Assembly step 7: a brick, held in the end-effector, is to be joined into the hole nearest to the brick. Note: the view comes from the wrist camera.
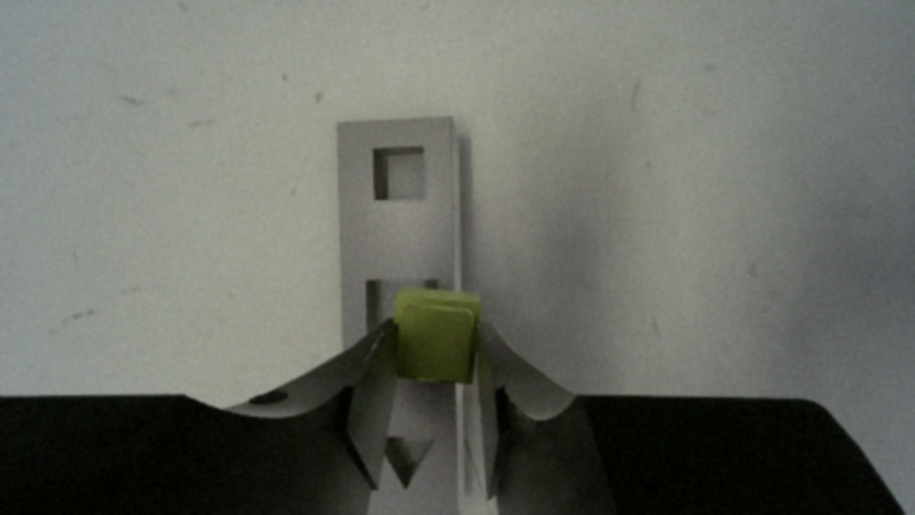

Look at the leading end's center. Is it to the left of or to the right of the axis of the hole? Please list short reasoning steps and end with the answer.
Leading end at [437, 326], hole at [401, 315]
Gap along the axis ≈ 7.0 mm
Pushed straight in, it lands at [439, 323]
Its miss has a component of 37.8 px to the right
Scale that way ≈ 2.2 px/mm
Offset = 37.8 / 2.2 = 17.2 mm
Answer: right

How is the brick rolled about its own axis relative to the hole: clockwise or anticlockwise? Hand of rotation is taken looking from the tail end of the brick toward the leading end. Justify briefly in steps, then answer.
Across its leading end, its midline runs from [400, 323] to [474, 330]
Matched to the hole, that would run from [399, 327] to [474, 326]
So it's rolled about 7° clockwise
Answer: clockwise

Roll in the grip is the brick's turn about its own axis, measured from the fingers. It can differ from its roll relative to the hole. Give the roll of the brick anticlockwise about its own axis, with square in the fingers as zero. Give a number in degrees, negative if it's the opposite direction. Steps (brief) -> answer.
Across its leading end, its midline runs from [400, 323] to [474, 330]
Square in the fingers, that would run from [399, 326] to [474, 326]
So it's rolled about 5° clockwise
Answer: -5

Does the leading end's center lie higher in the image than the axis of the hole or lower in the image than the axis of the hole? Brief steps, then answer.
Leading end at [437, 326], hole at [401, 315]
Gap along the axis ≈ 7.0 mm
Pushed straight in, it lands at [439, 323]
Its miss has a component of 6.6 px toward the bottom of the picture
Scale that way ≈ 2.22 px/mm
Offset = 6.6 / 2.22 = 3.0 mm
Answer: lower

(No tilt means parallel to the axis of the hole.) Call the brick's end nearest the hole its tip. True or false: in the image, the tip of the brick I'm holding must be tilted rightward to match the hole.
True

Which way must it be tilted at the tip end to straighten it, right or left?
right

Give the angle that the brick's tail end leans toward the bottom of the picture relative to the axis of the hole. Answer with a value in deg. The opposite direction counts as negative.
3

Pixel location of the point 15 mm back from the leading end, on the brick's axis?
[435, 337]

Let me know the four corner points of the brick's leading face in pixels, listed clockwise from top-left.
[403, 286], [478, 293], [470, 366], [396, 359]

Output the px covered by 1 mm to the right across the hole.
2.2

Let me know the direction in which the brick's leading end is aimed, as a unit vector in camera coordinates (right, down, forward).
[-0.01, -0.08, 1.00]
